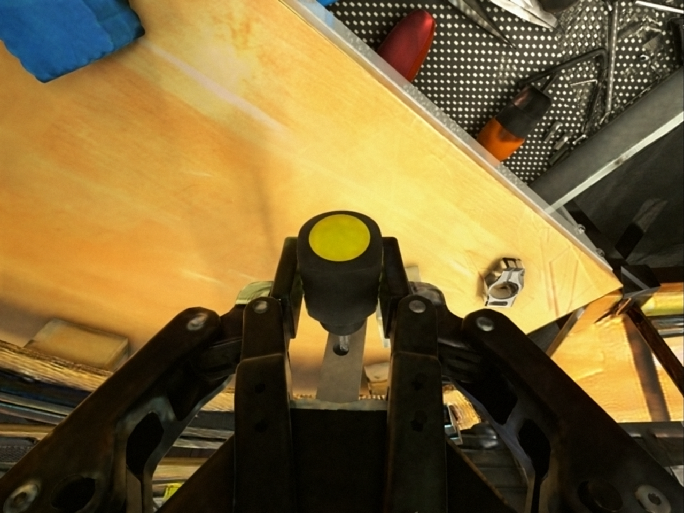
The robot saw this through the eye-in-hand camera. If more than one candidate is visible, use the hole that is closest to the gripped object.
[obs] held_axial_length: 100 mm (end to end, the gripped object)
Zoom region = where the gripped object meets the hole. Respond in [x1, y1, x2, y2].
[290, 300, 390, 400]
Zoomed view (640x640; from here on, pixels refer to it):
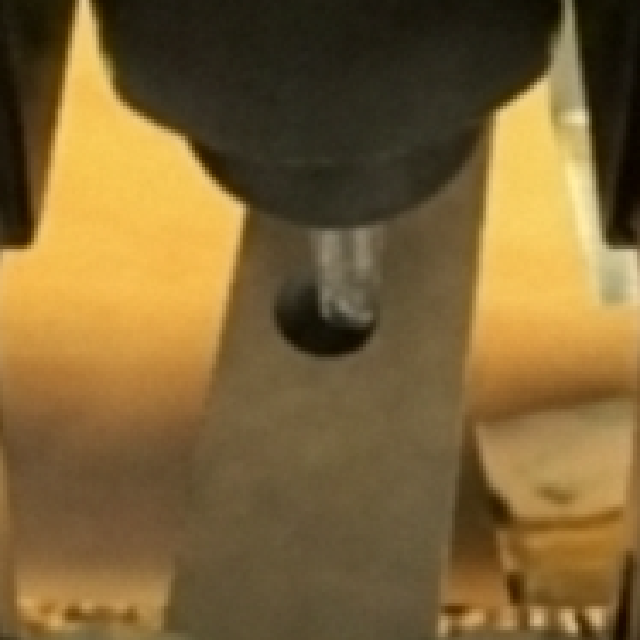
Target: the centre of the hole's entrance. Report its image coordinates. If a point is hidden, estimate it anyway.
(327, 308)
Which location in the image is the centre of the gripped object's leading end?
(352, 321)
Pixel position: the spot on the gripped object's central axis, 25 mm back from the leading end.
(345, 196)
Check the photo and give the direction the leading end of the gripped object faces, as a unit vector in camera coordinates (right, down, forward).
[0.03, 0.62, 0.78]
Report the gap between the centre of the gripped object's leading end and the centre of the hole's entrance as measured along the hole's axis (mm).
4.9
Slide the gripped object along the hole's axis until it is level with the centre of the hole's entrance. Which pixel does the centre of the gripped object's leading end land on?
(348, 349)
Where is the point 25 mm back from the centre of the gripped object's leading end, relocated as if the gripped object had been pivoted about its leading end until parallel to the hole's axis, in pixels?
(371, 165)
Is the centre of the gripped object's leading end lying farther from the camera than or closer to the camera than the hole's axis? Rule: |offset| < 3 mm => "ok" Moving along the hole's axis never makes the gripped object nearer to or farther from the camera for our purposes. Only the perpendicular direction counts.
closer
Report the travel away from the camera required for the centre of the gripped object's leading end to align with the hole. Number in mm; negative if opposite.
+3.8
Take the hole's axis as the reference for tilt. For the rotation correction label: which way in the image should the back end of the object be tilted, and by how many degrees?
Right, 4.2°
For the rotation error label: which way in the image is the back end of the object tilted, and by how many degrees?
Left, 4.2°
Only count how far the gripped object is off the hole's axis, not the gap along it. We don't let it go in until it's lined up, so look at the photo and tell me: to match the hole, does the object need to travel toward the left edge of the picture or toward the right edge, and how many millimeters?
Toward the left edge, 2.4 mm
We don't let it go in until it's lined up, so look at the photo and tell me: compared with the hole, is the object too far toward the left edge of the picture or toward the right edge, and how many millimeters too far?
Toward the right edge, 2.4 mm
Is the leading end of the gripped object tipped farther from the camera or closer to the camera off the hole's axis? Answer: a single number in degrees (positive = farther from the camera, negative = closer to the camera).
+7.2
